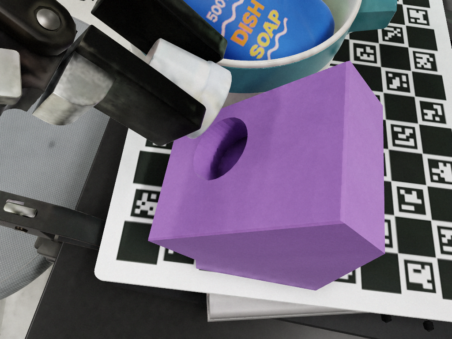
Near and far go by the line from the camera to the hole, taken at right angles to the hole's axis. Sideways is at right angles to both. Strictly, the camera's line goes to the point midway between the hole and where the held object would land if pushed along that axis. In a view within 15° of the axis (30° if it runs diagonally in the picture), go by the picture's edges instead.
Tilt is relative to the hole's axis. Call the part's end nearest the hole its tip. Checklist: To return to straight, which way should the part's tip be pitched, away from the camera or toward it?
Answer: The tip should be pitched 15° away from the camera.

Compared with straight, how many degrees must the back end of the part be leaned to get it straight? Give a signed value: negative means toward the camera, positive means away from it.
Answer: -15°

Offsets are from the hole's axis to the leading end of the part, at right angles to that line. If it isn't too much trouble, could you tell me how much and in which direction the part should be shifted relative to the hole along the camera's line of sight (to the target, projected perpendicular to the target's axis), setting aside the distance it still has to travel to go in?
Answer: 11.3 mm away from the camera

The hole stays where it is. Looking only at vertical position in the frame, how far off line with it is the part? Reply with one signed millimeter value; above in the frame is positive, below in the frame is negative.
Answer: +10.1 mm

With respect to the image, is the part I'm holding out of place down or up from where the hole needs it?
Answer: up
